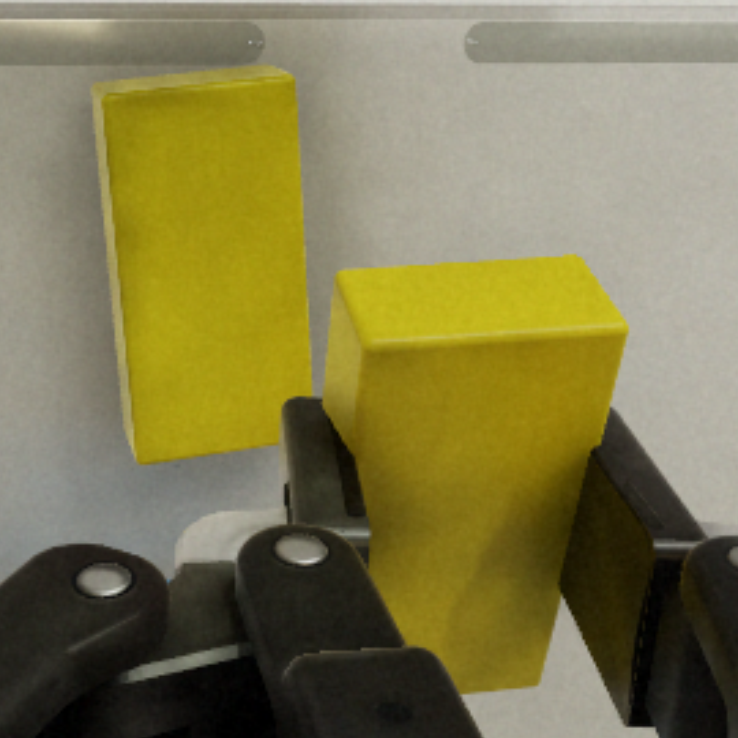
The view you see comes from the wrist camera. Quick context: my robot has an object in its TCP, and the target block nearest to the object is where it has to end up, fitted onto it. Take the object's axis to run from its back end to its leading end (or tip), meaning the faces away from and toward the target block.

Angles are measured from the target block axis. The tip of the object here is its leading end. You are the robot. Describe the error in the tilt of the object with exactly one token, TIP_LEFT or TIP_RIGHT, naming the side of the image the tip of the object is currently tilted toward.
TIP_RIGHT
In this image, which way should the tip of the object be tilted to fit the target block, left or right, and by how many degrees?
Left, 3 degrees
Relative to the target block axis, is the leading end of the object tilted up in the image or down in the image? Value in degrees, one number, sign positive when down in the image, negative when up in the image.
-18
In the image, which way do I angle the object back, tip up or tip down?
Tip down
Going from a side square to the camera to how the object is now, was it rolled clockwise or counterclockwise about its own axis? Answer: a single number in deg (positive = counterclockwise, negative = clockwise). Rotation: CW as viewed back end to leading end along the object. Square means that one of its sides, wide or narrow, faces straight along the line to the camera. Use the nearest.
-24
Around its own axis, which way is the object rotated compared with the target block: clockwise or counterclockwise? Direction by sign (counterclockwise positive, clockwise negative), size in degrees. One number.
-2
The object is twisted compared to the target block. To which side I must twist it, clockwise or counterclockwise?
Counterclockwise
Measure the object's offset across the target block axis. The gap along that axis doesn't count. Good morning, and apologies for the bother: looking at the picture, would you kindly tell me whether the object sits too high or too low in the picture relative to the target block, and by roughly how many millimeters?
Too low, by 12 mm
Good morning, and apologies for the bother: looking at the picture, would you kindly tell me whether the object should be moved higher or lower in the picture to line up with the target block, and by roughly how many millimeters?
Higher, by 12 mm
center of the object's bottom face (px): [428, 453]
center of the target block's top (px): [215, 277]
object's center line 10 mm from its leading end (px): [451, 509]
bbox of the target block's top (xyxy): [100, 73, 318, 470]
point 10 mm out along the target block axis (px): [229, 296]
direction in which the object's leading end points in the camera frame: [-0.13, -0.55, 0.82]
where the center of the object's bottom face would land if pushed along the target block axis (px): [326, 342]
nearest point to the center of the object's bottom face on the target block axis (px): [292, 377]
